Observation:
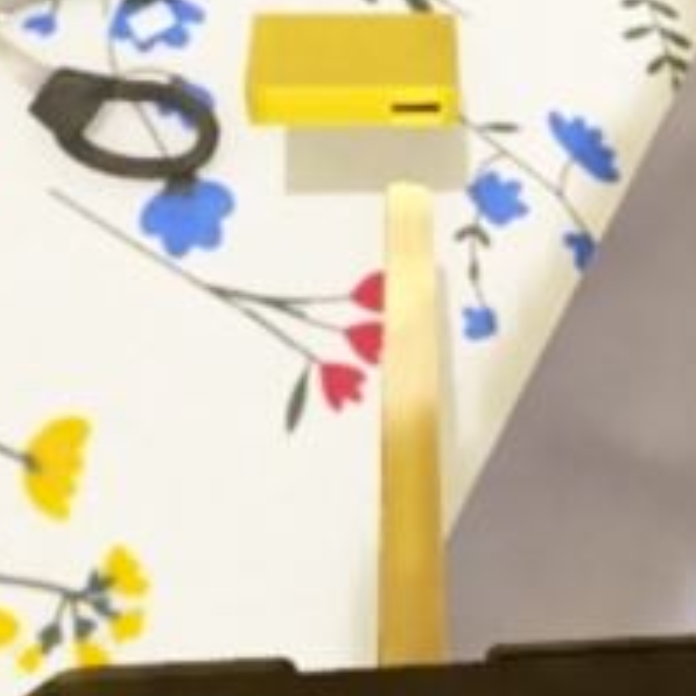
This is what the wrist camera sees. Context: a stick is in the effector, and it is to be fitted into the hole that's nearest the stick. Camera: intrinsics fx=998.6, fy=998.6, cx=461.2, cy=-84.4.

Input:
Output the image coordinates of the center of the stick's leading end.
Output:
(408, 187)

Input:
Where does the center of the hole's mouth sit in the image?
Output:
(416, 108)

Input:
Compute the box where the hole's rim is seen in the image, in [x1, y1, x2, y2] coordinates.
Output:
[391, 102, 442, 113]

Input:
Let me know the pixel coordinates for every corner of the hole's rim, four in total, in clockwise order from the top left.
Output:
(392, 102), (442, 102), (441, 113), (391, 113)

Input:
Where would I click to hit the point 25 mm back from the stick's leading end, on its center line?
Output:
(409, 294)

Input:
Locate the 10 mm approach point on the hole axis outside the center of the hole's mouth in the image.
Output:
(417, 147)

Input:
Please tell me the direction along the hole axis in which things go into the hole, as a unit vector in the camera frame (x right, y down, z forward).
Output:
[-0.06, -0.67, 0.74]

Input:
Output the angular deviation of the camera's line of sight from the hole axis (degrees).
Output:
53

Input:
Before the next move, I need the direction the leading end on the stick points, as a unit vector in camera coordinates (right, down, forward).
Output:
[-0.05, -0.56, 0.83]

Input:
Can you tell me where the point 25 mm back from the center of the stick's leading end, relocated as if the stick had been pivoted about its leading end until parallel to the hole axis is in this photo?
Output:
(410, 304)

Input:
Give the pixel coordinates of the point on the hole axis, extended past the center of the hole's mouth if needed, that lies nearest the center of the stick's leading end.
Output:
(418, 179)

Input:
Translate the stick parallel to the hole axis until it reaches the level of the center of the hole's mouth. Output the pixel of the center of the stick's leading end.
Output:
(407, 116)

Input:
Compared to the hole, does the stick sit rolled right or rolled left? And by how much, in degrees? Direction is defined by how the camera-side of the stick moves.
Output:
Can't tell exactly from this view: somewhere between 16° left and 16° right. A closer look or another angle would help.

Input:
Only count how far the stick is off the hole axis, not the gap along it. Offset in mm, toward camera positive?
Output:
-2.7 mm

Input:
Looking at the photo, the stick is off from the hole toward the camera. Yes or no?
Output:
No

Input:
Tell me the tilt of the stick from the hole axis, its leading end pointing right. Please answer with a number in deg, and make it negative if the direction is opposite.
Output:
0

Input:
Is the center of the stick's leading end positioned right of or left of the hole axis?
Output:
left

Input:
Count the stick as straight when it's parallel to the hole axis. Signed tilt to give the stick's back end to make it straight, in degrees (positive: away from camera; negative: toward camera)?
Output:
+8°

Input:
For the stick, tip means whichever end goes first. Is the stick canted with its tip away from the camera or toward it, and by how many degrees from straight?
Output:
Tip away from the camera, 8°
